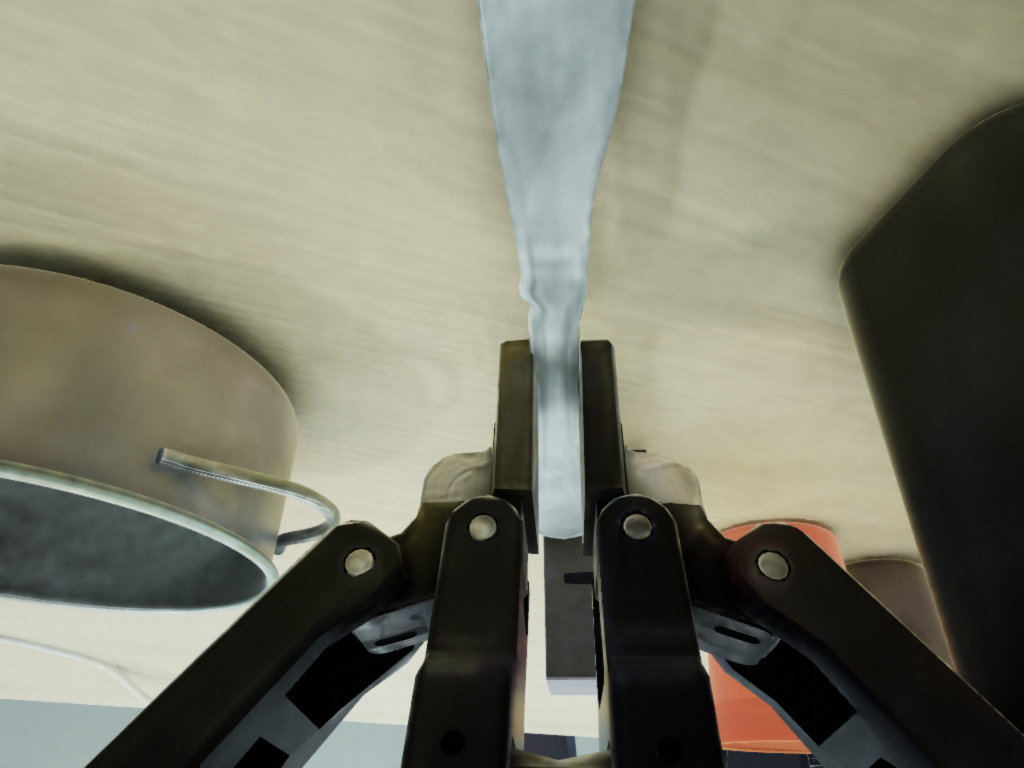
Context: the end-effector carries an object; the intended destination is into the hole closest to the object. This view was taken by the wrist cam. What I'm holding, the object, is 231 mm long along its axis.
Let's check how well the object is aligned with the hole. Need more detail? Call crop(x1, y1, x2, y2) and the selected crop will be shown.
crop(470, 410, 670, 610)
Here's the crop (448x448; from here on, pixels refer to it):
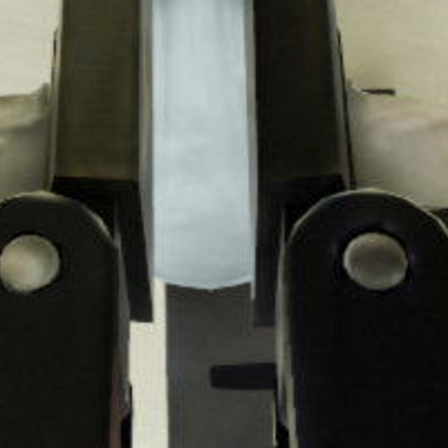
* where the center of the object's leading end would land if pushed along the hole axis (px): (210, 306)
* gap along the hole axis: 10.7 mm
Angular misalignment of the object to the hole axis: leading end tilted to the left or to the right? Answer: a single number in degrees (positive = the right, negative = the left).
-0.5
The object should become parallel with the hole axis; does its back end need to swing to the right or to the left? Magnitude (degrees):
left, 0.5 deg
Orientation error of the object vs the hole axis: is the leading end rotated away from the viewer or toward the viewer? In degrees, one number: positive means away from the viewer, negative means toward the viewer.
-3.8
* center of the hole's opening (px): (283, 376)
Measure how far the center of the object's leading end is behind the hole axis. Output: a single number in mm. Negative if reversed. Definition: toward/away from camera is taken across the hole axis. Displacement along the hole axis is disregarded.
9.8
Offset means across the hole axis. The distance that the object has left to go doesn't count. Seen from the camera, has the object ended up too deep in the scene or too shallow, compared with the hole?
Too deep
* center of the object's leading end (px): (208, 281)
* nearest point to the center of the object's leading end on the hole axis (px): (285, 353)
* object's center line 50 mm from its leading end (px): (203, 98)
